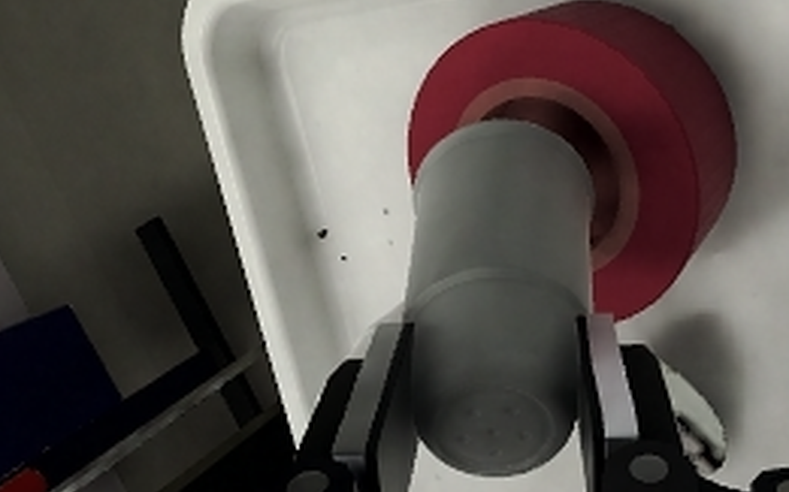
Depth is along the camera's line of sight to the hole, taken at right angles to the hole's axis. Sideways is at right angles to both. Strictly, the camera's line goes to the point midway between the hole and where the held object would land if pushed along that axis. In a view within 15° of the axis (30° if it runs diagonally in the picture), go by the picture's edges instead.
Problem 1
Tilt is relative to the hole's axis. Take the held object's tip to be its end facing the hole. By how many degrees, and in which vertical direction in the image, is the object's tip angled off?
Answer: 25° up
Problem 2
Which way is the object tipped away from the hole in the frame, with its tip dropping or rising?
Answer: rising
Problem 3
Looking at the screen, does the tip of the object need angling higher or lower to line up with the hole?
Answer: Lower
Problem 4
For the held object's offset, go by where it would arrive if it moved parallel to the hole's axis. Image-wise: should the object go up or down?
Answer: Down
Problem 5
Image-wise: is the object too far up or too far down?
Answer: Too far up
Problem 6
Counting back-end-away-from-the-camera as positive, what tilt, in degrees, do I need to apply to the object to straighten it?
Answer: 16 degrees
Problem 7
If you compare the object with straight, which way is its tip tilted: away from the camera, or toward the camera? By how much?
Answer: Away from the camera, 16 degrees
